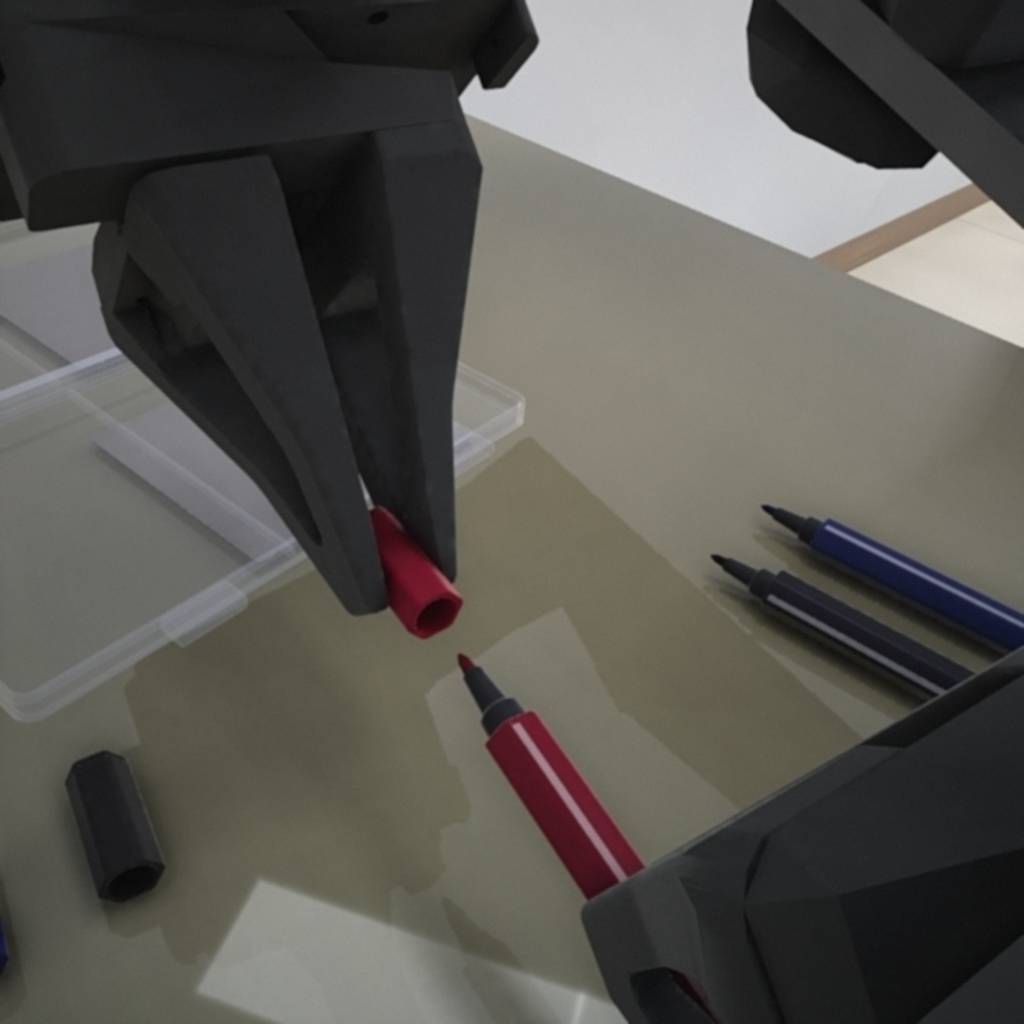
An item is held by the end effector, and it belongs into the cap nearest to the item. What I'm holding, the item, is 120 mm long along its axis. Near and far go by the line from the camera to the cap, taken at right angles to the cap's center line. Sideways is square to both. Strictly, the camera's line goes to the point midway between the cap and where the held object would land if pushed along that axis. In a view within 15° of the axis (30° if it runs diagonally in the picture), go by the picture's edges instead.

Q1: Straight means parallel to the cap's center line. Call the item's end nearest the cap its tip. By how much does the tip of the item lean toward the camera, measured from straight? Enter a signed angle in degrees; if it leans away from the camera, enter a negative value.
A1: 5°
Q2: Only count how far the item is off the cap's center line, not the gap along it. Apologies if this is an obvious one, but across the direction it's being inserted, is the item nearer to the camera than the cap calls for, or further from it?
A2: further
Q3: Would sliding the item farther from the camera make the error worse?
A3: Yes
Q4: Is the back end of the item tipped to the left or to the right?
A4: left
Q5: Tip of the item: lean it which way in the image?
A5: Left
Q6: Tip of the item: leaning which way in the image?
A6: Right
